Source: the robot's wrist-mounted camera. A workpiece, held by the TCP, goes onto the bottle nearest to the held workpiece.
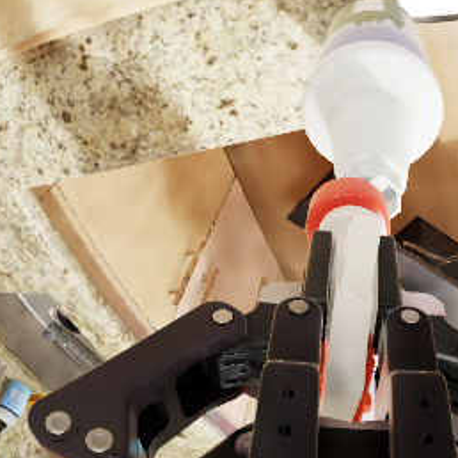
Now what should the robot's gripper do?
Tilt the workpiece's back end 3 deg left and 11 deg to the far side, pivoting on its leading end. Shift the workpiece 9.2 mm right and 1.8 mm to the near side. Then guide it straight on.
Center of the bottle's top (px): (370, 201)
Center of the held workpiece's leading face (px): (348, 213)
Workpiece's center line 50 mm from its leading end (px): (348, 283)
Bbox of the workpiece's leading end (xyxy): [308, 176, 387, 247]
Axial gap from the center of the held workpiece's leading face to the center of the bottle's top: 6.7 mm
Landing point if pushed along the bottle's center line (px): (349, 203)
